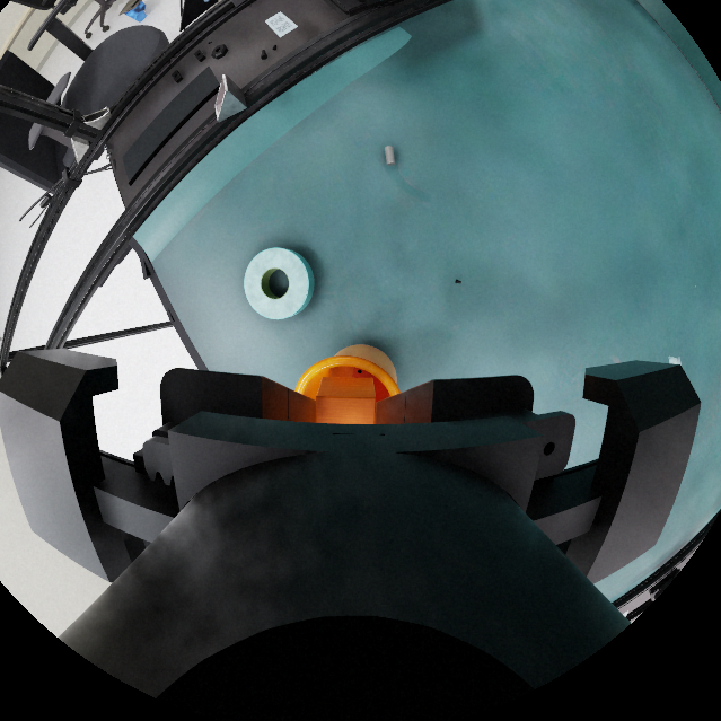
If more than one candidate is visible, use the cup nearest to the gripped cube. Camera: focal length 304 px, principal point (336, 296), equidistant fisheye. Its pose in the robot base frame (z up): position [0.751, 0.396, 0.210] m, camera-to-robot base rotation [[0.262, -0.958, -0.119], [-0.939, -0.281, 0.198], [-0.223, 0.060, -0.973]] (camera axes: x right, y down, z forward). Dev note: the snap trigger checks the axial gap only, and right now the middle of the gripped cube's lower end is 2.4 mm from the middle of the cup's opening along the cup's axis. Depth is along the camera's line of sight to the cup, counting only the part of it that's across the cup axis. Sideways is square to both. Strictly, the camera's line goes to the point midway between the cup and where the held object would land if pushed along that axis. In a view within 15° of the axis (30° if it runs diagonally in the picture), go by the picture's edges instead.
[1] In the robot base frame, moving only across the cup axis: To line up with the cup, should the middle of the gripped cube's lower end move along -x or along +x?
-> -x
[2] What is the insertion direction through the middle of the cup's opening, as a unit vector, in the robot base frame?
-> [0.00, 0.00, -1.00]
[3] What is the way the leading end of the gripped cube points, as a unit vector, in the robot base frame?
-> [-0.02, 0.17, -0.99]
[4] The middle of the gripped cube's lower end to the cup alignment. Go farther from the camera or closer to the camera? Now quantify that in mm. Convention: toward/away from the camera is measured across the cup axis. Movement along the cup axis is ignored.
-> Farther, 7.4 mm
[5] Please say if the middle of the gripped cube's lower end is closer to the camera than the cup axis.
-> Yes
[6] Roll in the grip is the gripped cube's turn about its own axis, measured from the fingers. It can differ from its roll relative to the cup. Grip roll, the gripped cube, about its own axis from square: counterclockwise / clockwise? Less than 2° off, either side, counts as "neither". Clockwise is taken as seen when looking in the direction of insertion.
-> neither
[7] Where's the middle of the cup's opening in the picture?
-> (346, 411)
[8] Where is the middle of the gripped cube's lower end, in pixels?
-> (346, 399)
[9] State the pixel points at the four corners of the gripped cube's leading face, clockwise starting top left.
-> (321, 376), (372, 377), (370, 421), (322, 420)
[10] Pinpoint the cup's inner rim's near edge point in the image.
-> (365, 370)
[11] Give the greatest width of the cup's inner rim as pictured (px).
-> 95 px
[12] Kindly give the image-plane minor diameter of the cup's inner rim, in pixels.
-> 84 px
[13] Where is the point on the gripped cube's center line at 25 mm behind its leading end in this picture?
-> (345, 422)
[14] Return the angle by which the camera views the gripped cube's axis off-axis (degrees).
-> 24°
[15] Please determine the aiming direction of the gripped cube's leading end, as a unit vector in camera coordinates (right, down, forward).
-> [0.06, -0.09, 0.99]
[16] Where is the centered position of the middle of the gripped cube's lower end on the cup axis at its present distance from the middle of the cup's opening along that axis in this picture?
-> (345, 412)
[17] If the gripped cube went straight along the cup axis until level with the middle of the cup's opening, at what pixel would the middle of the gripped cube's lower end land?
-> (347, 397)
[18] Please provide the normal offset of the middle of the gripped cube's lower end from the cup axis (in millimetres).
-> 7.7 mm
